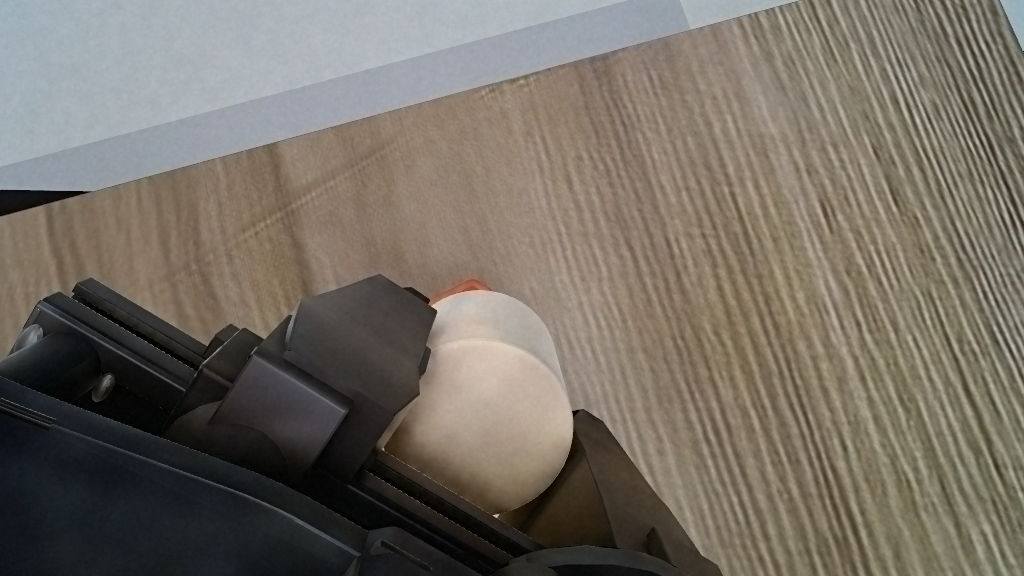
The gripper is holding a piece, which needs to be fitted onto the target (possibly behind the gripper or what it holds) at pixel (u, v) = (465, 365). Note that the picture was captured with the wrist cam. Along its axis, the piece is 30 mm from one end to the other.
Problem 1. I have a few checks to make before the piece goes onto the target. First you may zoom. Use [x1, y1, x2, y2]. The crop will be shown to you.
[290, 170, 640, 520]
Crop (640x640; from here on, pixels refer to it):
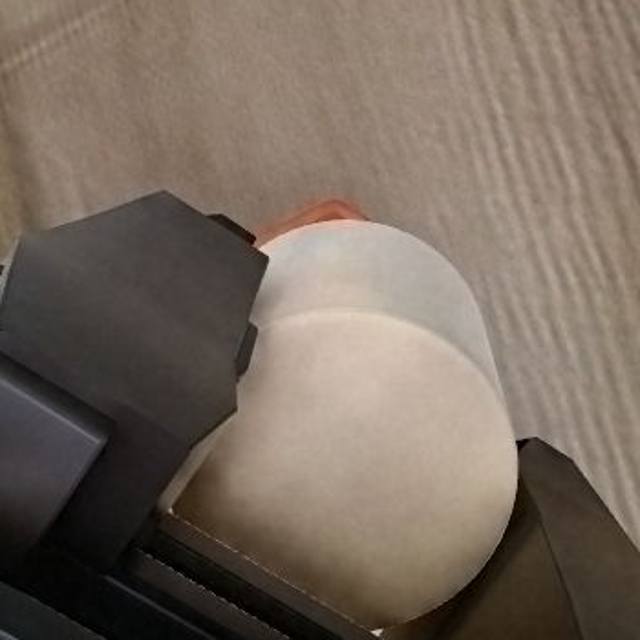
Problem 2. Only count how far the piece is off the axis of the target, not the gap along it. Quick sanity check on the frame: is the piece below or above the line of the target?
Below
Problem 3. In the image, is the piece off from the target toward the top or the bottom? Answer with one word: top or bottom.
bottom
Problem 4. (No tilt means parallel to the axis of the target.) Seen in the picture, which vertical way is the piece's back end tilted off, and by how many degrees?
Down, 24°
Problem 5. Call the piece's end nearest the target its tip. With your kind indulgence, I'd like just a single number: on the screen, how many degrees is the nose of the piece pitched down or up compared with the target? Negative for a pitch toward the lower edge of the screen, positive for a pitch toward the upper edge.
+24°
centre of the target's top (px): [321, 357]
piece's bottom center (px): [346, 354]
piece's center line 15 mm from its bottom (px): [347, 410]
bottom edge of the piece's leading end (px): [344, 484]
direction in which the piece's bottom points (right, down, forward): [-0.05, -0.24, 0.97]
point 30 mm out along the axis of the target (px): [311, 335]
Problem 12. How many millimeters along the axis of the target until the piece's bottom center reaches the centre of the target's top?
Hard to tell when looking along the axis: roughly 27 to 46 mm. A look from the side would settle it.
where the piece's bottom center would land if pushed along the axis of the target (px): [350, 377]
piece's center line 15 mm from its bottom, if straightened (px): [343, 341]
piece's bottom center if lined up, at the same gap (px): [309, 329]
